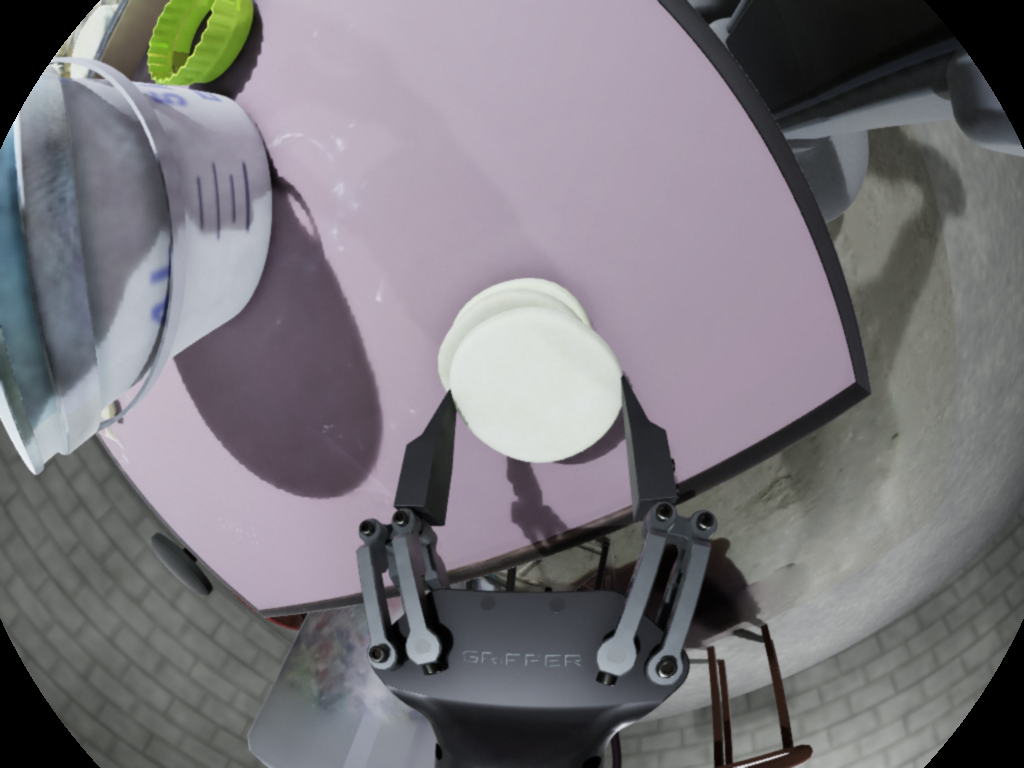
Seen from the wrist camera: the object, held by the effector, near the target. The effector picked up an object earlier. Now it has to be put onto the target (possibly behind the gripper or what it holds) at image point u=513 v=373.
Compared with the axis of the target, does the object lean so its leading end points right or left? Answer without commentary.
Left

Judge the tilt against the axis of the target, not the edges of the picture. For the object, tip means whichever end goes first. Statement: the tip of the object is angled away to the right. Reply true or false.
false

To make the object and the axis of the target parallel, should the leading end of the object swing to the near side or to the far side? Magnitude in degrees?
Far side, 1 degree

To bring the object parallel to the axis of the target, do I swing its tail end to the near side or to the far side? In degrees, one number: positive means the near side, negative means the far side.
1
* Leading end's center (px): (536, 386)
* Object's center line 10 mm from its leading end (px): (535, 398)
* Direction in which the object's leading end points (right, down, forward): [0.11, -0.49, 0.86]
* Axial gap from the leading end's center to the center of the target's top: 8.6 mm
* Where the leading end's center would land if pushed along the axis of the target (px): (538, 377)
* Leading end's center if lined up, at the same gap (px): (510, 382)
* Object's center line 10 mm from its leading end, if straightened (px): (534, 397)
